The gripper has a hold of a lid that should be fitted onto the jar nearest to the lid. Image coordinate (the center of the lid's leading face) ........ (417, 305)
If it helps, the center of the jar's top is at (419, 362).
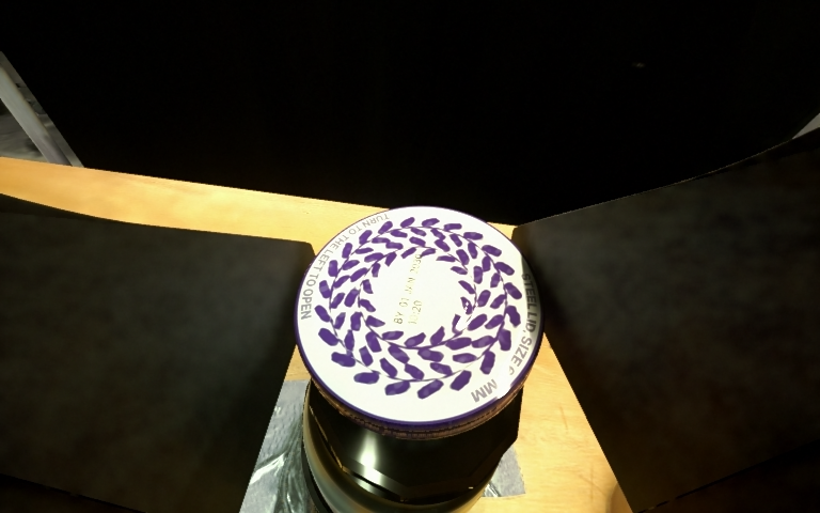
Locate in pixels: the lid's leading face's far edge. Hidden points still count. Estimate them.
(443, 224)
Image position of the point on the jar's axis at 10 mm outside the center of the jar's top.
(425, 346)
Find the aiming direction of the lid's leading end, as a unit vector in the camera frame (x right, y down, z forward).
[0.06, 0.61, 0.79]
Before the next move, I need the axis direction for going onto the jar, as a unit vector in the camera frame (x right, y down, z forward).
[-0.14, 0.67, 0.73]
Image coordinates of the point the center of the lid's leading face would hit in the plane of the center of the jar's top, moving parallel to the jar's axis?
(412, 322)
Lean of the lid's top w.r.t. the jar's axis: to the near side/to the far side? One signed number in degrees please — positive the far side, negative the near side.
-8
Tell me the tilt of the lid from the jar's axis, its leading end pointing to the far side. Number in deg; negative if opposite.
8
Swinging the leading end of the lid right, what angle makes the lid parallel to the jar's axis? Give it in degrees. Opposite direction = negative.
-9
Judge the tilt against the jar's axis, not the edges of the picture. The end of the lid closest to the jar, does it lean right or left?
It leans right.
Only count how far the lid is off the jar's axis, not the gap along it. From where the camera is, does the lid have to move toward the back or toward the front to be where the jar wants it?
front
